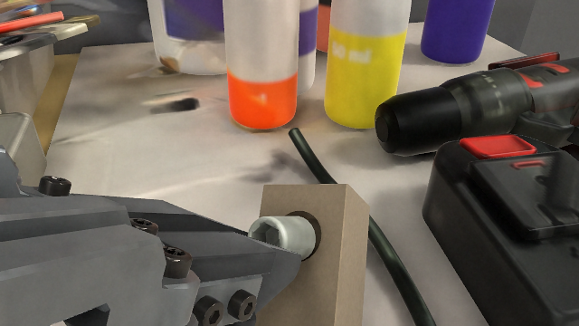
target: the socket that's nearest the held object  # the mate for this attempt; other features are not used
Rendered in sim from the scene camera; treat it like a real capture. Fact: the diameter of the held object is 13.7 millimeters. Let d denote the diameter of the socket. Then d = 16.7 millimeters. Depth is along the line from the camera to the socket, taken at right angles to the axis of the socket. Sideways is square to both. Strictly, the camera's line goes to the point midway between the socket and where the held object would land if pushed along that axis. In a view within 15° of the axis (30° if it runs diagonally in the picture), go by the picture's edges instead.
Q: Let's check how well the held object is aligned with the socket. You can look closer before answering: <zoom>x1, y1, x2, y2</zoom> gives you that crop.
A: <zoom>270, 180, 380, 290</zoom>
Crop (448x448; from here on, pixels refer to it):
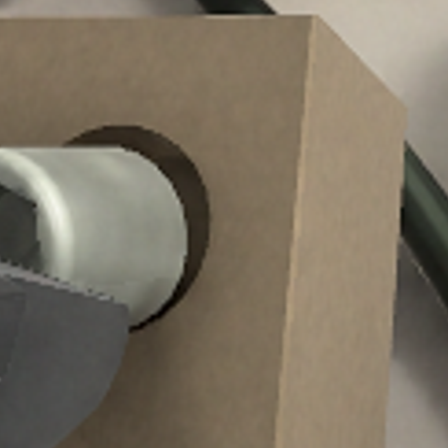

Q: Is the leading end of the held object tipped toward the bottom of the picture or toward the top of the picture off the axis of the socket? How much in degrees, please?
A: 16° up

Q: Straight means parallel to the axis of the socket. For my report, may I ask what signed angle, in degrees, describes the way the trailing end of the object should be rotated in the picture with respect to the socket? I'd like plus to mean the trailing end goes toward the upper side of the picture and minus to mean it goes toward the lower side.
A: +16°

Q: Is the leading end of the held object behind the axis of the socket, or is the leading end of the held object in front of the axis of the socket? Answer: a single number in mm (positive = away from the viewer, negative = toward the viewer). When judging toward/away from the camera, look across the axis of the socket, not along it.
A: -2

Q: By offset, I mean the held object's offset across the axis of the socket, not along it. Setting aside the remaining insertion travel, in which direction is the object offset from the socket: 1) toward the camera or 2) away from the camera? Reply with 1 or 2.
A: 1
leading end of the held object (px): (113, 236)
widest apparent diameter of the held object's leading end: 182 px
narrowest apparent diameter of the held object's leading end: 151 px
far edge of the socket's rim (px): (28, 184)
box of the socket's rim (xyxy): [15, 124, 211, 336]
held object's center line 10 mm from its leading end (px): (42, 242)
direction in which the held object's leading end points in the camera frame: [0.53, 0.10, 0.84]
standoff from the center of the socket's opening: 2 mm
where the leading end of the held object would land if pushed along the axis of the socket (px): (124, 242)
